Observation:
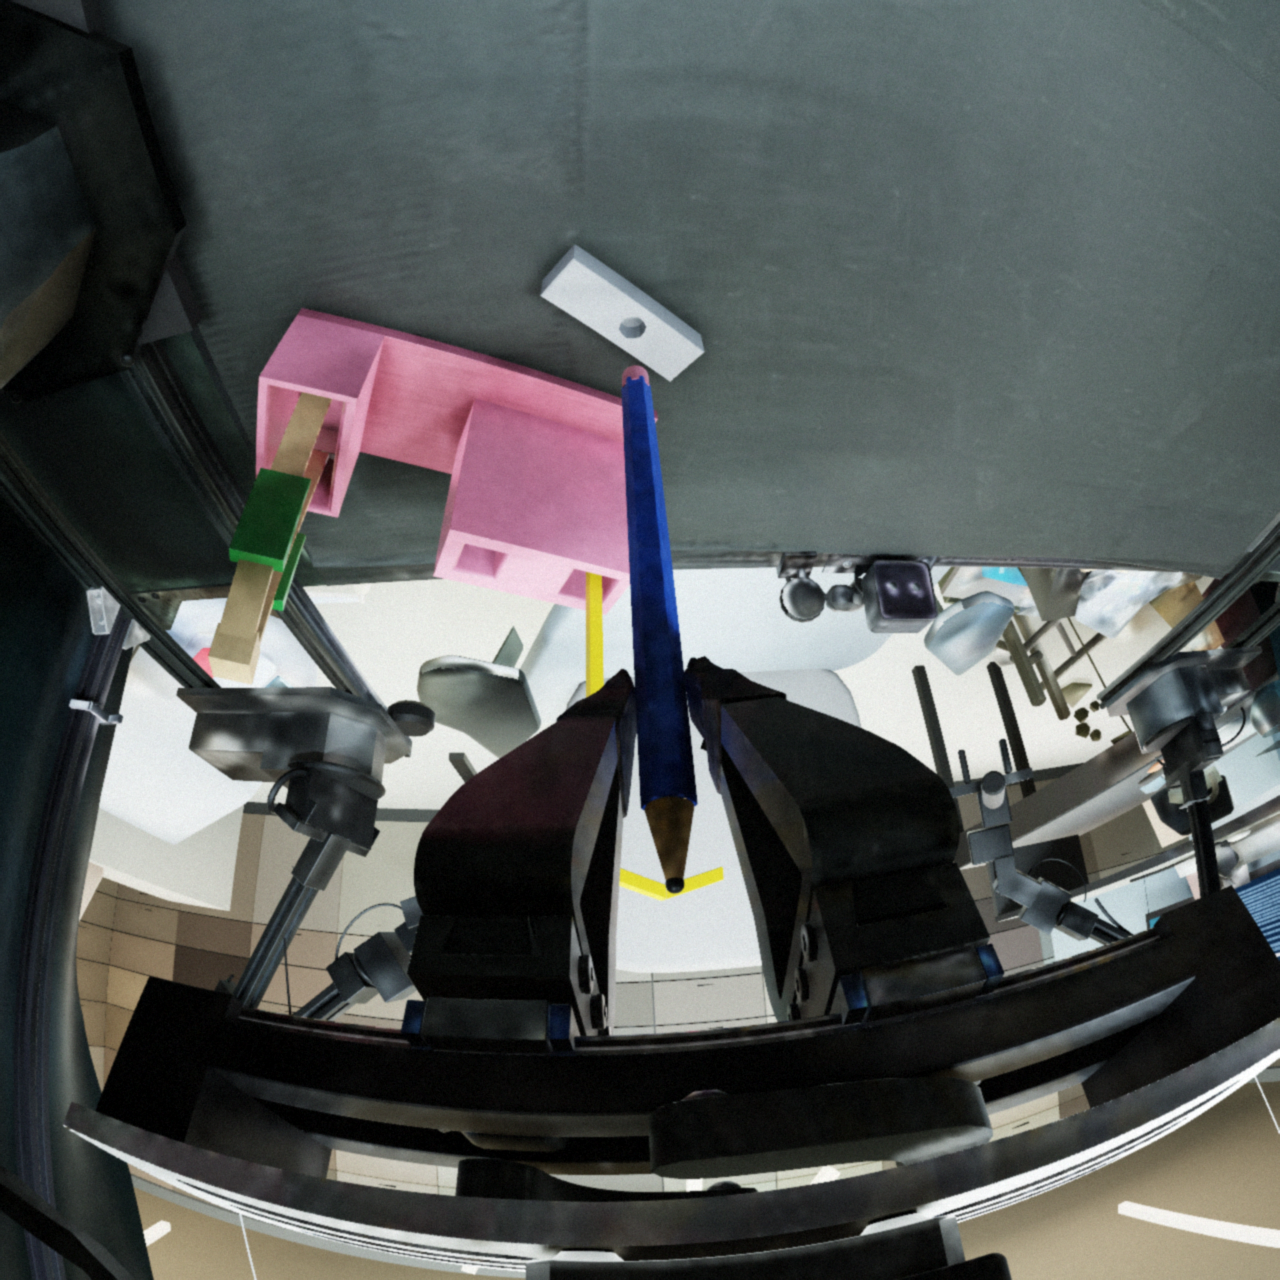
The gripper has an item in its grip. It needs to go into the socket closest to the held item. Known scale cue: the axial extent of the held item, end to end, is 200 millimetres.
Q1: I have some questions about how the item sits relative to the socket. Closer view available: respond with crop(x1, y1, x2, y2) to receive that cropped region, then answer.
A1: crop(520, 270, 710, 460)
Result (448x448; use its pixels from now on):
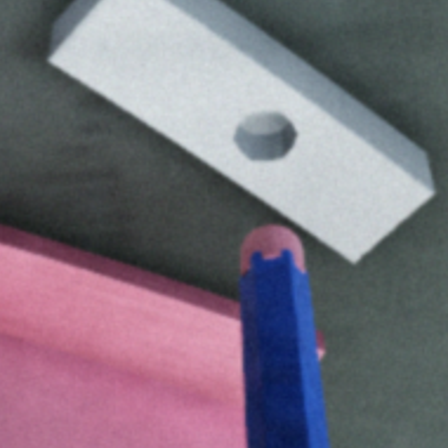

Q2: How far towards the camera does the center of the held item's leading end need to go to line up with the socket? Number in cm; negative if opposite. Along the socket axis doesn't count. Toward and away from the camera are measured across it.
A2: 0.26

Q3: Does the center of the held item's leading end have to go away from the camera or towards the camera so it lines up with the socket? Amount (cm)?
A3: towards, 0.26 cm

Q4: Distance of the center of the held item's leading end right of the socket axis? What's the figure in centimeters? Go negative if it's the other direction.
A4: -0.04

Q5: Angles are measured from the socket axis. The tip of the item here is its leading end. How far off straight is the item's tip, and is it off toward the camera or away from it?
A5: 10°, away from the camera

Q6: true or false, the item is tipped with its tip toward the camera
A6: false
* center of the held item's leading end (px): (271, 250)
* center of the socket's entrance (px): (265, 136)
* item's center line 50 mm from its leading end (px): (284, 400)
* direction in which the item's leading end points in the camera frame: [-0.04, -0.76, 0.65]
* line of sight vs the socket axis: 31 degrees
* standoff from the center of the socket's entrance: 3.36 cm
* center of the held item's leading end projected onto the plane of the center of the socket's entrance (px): (263, 148)
